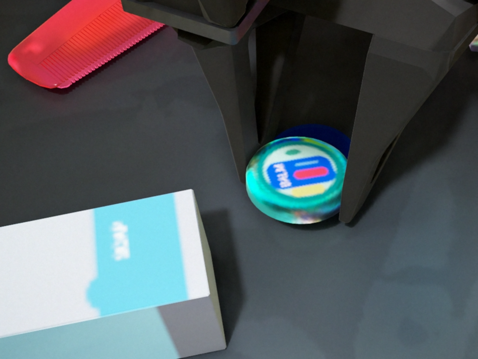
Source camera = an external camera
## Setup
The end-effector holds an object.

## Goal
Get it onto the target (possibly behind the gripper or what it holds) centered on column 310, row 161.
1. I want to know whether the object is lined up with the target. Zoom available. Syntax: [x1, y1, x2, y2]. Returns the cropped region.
[180, 100, 410, 330]
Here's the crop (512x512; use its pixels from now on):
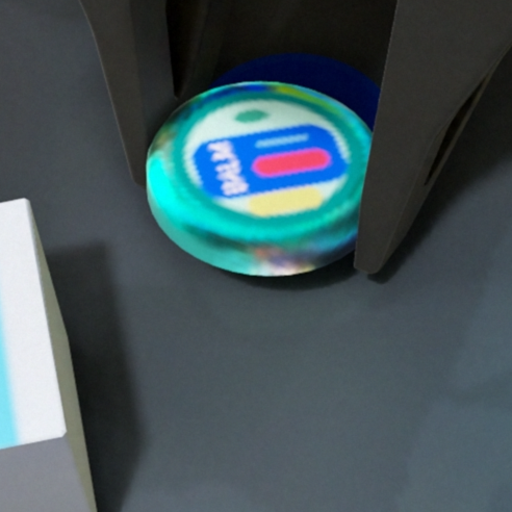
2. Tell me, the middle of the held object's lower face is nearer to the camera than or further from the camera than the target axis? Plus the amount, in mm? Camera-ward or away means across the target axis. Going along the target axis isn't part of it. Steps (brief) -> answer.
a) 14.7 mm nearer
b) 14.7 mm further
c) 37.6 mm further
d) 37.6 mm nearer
Bottom at [264, 186], target at [291, 135]
Gap along the axis ≈ 7.2 mm
Pushed straight on, it lands at [266, 212]
Its miss has a component of 75.2 px nearer to the camera
Scale that way ≈ 5.1 px/mm
Offset = 75.2 / 5.1 = 14.7 mm
Answer: a
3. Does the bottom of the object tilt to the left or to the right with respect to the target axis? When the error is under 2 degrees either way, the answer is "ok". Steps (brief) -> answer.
Bottom at [264, 186]
10 mm back along its center line: [267, 140]
If it were straight, that would be at [261, 148]
The difference has a component of 6.1 px to the right
At about 6.71 px/mm, that's 6.1 / 6.71 = 0.9 mm
Its back end leans asin(0.9 / 10) = 5° that way, so its bottom points to the left
Answer: Left
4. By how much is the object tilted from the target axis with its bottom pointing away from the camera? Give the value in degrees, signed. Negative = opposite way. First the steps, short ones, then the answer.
Bottom at [264, 186]
10 mm back along its center line: [267, 140]
If it were straight, that would be at [261, 148]
The difference has a component of 9.0 px further from the camera
At about 5.4 px/mm, that's 9.0 / 5.4 = 1.7 mm
Its back end leans asin(1.7 / 10) = 10° that way, so its bottom points nearer to the camera
Answer: -10
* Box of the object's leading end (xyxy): [146, 106, 382, 275]
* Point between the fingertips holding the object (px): [265, 213]
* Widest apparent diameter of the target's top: 216 px
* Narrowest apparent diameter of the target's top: 172 px
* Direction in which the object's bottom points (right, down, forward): [0.01, 0.70, 0.71]
